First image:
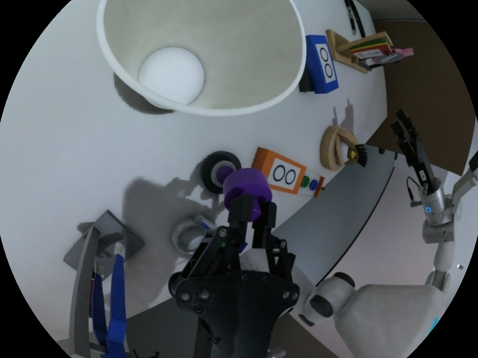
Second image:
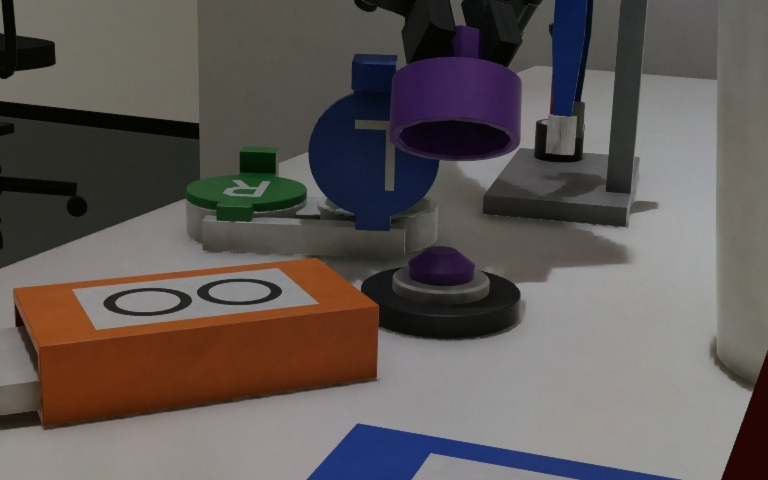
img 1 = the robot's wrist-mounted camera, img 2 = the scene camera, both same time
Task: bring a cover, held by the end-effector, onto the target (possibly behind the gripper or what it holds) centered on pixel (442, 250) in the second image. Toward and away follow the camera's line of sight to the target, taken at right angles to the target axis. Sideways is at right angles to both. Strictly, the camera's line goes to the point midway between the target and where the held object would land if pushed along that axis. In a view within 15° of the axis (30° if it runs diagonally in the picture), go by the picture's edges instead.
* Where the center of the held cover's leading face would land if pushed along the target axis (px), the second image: (449, 251)
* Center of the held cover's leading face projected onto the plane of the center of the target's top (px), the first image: (227, 174)
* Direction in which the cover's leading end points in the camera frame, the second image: [-0.06, 0.97, -0.25]
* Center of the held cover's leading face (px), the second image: (454, 140)
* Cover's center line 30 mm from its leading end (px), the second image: (458, 44)
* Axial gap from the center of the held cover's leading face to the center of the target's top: 33.3 mm
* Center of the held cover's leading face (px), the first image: (245, 185)
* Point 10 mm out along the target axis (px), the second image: (443, 217)

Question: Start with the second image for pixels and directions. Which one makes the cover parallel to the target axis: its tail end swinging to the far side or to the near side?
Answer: Near side

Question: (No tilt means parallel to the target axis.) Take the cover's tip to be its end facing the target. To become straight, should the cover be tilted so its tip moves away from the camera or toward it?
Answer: It should be tilted so its tip moves away from the camera.

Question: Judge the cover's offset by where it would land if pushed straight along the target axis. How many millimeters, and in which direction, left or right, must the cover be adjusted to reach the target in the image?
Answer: 2.2 mm, left

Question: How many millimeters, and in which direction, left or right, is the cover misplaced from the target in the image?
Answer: 2.2 mm, right
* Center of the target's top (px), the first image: (228, 176)
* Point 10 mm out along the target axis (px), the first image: (232, 179)
